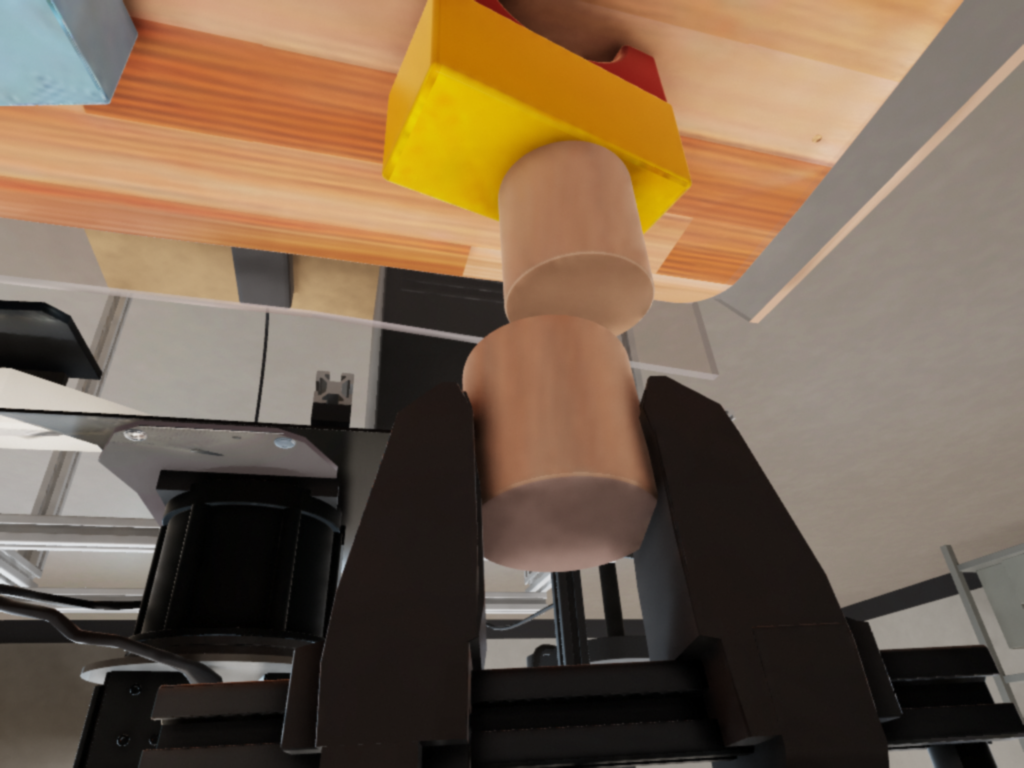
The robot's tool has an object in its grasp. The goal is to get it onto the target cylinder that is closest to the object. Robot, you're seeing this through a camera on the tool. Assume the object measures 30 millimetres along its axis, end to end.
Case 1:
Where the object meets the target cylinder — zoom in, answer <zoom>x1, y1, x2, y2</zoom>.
<zoom>210, 160, 740, 690</zoom>
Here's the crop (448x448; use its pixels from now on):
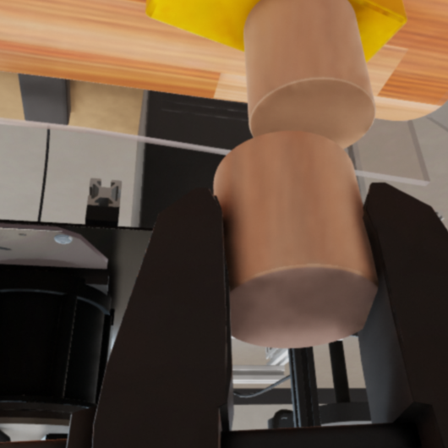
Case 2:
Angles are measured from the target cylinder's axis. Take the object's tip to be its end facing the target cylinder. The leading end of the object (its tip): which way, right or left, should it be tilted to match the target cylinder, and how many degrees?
Right, 2°
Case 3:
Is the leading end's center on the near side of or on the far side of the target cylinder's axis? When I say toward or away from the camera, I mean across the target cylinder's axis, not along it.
near side
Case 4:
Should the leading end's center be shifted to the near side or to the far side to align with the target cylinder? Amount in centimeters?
far side, 0.2 cm
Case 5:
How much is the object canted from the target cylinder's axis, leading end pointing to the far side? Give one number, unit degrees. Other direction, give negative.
10
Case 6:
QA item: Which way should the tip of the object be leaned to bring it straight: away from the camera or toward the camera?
The tip should be leaned 10° toward the camera.
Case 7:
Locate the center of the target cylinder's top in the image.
[312, 122]
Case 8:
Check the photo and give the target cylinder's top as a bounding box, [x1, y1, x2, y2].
[248, 78, 376, 158]
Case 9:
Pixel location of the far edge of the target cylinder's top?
[314, 158]
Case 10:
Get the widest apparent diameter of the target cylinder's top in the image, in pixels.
128 px
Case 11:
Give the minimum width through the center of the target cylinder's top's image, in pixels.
78 px
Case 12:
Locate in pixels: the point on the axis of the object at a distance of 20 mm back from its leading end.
[293, 261]
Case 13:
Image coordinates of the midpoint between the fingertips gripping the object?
[290, 222]
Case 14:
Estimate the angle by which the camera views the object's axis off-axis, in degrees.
48°
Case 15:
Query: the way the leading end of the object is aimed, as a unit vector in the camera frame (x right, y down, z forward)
[-0.06, -0.75, 0.66]
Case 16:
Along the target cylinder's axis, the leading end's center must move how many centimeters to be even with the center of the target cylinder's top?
1.6 cm
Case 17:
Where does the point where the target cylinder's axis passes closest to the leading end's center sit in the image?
[320, 181]
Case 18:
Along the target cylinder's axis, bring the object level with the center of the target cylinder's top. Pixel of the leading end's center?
[278, 120]
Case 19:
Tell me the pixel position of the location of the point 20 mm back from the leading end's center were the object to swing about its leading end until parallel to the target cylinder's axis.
[292, 270]
